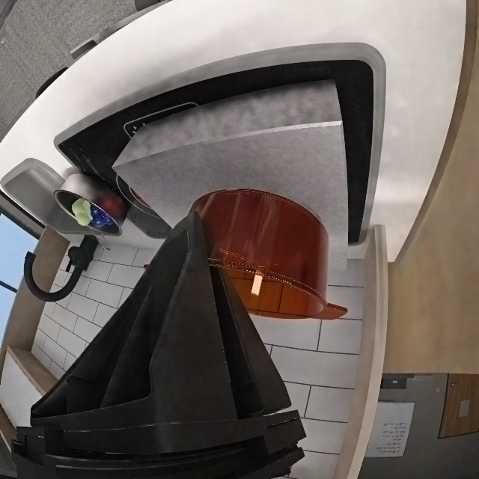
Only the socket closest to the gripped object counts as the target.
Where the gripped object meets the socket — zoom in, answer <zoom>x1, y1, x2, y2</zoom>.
<zoom>120, 40, 410, 330</zoom>
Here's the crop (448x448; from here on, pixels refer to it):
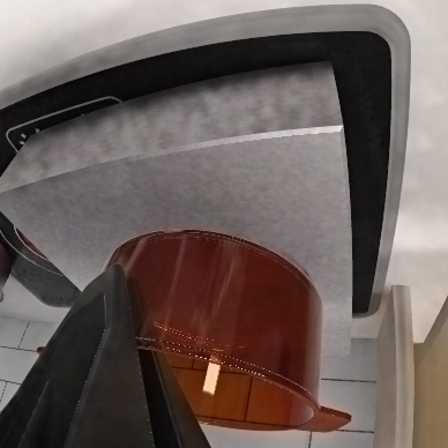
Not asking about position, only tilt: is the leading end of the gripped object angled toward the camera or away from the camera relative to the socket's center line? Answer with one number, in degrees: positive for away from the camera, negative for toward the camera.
-1
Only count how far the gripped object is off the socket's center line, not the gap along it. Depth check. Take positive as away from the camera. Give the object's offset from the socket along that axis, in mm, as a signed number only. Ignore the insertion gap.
-21
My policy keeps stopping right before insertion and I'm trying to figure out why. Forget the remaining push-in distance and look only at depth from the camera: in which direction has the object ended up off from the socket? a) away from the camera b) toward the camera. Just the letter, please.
b
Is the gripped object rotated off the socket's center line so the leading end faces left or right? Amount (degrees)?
Right, 1 degree
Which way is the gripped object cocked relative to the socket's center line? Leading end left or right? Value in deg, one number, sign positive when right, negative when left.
1
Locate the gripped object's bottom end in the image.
(212, 297)
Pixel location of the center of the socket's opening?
(216, 292)
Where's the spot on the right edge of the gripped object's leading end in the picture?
(315, 321)
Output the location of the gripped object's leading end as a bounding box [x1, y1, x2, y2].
[109, 225, 321, 342]
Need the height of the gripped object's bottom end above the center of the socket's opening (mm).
15 mm
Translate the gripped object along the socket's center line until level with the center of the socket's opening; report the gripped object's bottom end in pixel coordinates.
(219, 264)
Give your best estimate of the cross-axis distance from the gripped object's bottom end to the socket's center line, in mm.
21 mm
